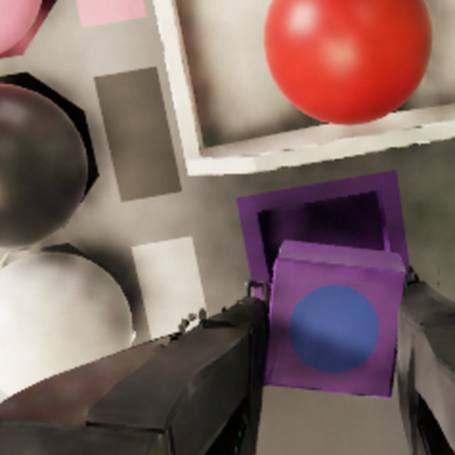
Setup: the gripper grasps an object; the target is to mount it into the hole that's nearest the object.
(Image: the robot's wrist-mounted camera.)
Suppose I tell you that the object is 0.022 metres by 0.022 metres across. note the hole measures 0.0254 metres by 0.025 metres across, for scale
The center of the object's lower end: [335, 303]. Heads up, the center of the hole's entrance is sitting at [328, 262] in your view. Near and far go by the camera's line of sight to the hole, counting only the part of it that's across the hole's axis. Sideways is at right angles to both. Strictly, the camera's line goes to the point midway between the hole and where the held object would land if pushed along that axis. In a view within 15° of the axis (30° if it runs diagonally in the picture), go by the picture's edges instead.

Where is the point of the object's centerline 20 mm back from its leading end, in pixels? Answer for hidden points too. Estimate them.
[334, 327]
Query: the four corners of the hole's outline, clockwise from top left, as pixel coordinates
[256, 211], [383, 191], [398, 310], [275, 330]
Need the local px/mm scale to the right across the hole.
5.0
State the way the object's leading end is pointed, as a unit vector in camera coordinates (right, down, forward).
[0.03, -0.20, 0.98]
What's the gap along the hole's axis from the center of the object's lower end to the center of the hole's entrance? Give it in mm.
Can't tell exactly from nearly end-on: about 5 to 25 mm. A look from the side would help.
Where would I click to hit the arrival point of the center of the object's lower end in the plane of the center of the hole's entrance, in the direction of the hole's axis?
[328, 284]
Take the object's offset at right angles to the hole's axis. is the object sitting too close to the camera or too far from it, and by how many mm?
too far from the camera, 4.4 mm
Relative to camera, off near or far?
Far
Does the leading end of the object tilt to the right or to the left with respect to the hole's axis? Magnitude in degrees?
Right, 4°
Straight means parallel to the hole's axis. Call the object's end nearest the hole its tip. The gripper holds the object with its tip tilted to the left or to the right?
The tip is tilted to the right.
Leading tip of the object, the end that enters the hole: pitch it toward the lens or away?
Toward the lens
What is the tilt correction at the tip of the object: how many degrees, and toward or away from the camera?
6° toward the camera
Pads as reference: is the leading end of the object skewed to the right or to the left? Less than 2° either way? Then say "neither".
neither
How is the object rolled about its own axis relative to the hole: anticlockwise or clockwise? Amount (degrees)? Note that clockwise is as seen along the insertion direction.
Clockwise, 15°
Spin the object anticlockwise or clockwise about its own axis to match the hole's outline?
Anticlockwise
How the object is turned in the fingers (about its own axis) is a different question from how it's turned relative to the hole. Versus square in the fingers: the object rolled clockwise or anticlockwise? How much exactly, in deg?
Clockwise, 7°
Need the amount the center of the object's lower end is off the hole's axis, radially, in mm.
4.7 mm
